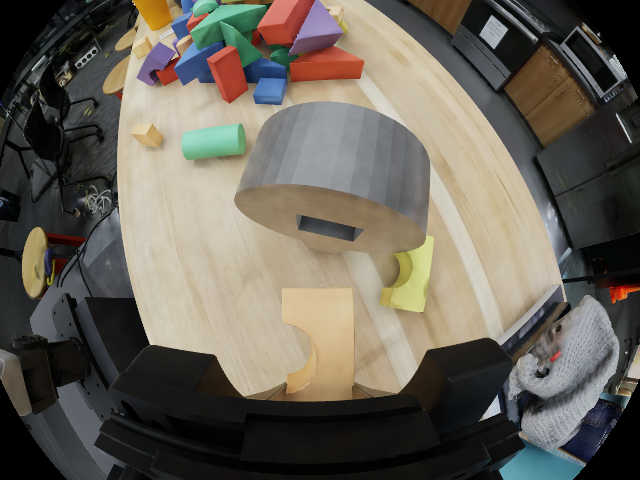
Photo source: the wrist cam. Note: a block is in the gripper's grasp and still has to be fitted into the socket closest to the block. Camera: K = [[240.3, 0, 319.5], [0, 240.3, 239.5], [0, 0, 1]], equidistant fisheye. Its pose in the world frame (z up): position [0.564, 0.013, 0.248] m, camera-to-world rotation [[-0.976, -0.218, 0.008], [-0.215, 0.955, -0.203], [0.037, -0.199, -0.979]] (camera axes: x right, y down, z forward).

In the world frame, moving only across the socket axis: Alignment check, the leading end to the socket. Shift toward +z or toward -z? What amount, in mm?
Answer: Unclear from this view: probably between 4.0 mm -z and 7.0 mm +z. I'd look again from closer, or from another side.
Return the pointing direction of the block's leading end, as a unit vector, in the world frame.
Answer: [0.23, -0.97, -0.01]
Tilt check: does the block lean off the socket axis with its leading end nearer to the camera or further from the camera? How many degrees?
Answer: 0.5 deg further
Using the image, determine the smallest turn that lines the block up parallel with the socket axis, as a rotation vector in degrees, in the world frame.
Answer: [-1, 0, -13]
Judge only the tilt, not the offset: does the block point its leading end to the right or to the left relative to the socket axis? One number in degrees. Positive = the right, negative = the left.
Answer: -13.5
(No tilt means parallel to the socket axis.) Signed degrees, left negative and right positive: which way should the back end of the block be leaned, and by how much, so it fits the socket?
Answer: -13.5°
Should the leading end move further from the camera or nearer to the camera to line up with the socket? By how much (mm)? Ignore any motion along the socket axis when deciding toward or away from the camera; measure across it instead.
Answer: Unclear from this view: probably between 4.0 mm nearer and 7.0 mm further. I'd look again from closer, or from another side.
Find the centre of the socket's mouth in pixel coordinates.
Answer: [327, 229]
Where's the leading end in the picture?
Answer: [315, 288]
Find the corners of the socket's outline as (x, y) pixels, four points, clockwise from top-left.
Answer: [295, 213], [364, 229], [353, 242], [298, 229]
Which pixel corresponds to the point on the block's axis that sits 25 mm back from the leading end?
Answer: [315, 329]
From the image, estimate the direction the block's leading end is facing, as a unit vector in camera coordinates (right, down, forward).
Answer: [-0.02, -0.98, 0.21]
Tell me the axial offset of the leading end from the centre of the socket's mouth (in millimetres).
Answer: 37.0
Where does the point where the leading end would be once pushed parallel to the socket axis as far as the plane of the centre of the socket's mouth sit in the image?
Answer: [328, 229]
